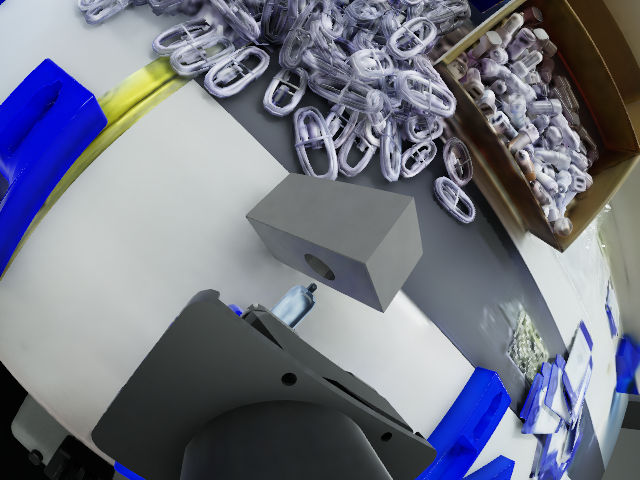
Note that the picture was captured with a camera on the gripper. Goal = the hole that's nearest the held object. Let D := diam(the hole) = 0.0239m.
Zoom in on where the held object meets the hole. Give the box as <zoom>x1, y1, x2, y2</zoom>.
<zoom>270, 240, 380, 350</zoom>
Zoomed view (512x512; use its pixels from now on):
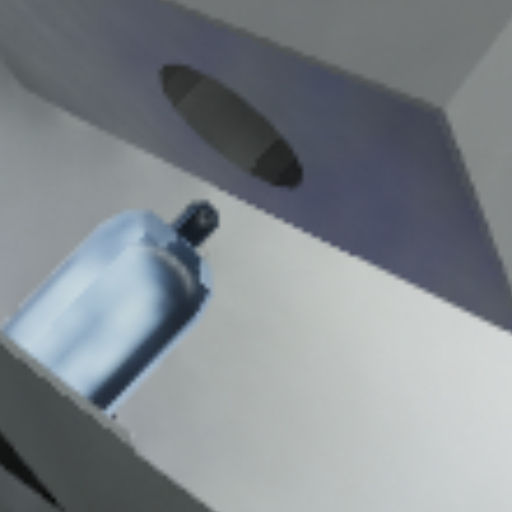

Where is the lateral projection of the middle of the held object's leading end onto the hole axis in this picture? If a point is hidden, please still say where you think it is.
(186, 178)

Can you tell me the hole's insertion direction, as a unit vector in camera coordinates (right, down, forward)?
[0.61, -0.69, 0.38]

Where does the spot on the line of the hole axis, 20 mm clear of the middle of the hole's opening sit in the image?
(134, 240)

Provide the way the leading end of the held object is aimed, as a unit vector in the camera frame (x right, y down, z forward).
[0.69, -0.71, 0.15]

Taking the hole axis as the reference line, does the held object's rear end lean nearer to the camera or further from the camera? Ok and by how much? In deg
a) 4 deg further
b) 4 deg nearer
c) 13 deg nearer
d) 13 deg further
d

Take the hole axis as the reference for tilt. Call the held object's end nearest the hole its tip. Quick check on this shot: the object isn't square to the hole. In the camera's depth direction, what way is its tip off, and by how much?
Toward the camera, 13°

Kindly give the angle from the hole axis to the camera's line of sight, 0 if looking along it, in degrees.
72 deg

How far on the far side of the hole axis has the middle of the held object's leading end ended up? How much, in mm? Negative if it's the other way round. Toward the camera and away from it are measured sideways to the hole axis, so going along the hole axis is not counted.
2.4

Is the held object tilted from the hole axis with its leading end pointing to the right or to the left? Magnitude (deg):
right, 4 deg

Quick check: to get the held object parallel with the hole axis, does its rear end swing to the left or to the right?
right

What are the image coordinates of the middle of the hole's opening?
(230, 127)

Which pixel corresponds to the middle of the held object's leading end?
(212, 206)

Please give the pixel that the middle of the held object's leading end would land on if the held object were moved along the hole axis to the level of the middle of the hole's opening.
(255, 155)

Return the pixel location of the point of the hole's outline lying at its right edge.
(300, 186)

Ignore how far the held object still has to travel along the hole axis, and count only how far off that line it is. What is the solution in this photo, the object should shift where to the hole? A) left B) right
A

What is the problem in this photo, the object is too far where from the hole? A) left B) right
B

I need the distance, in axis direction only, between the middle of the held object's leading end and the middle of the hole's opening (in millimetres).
9.2 mm
